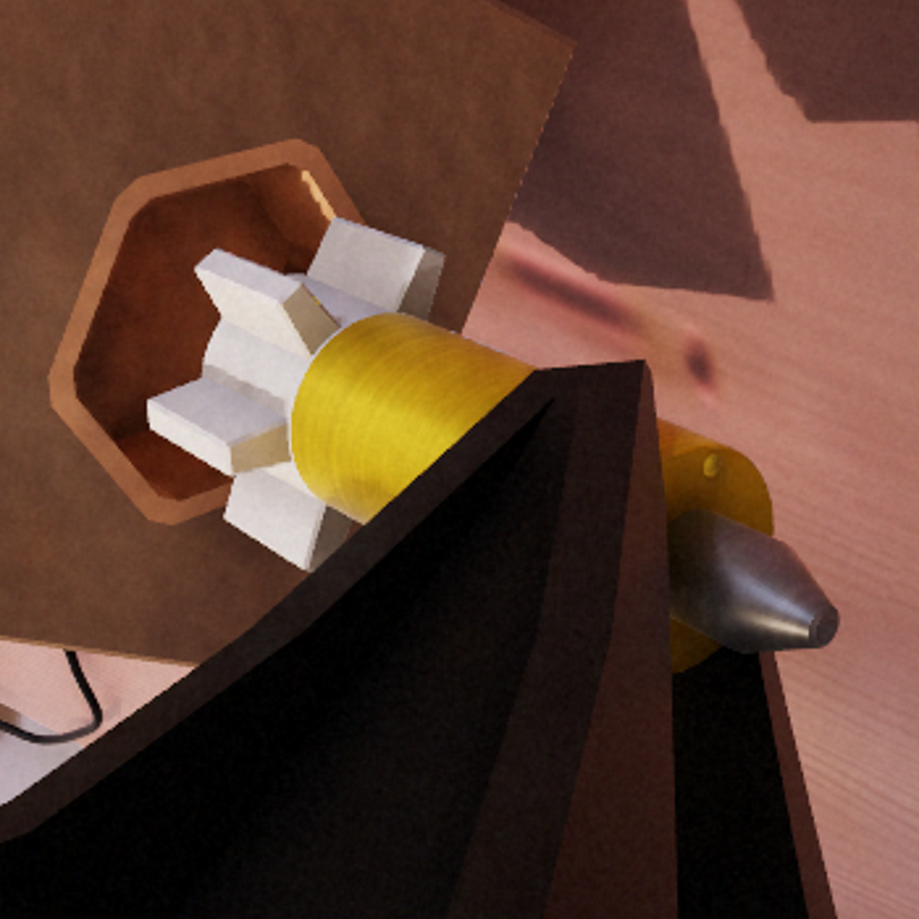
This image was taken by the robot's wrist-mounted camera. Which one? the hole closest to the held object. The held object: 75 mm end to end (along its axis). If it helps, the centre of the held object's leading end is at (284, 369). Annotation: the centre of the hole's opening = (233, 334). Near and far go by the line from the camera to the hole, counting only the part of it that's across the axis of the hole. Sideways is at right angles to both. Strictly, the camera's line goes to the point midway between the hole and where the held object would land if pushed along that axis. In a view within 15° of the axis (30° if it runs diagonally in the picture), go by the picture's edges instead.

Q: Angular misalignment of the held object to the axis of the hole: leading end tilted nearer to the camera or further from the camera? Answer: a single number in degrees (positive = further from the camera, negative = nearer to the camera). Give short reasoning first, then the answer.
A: Leading end at (284, 369)
50 mm back along its center line: (595, 517)
If it were straight, that would be at (619, 547)
The difference has a component of 33.1 px nearer to the camera
At about 7.41 px/mm, that's 33.1 / 7.41 = 4.5 mm
Its tail end leans asin(4.5 / 50) = 5° that way, so its leading end points further from the camera
Final answer: +5
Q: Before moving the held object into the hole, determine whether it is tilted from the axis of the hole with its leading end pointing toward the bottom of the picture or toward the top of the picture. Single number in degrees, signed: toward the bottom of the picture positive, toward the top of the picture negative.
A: +1
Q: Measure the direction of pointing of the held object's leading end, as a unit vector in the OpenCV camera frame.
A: [-0.53, -0.23, 0.81]
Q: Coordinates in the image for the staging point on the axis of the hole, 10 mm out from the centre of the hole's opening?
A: (284, 361)
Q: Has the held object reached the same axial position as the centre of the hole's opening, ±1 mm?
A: No
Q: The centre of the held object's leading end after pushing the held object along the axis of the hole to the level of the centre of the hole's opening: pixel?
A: (229, 339)
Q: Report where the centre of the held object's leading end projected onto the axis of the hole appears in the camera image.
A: (288, 363)
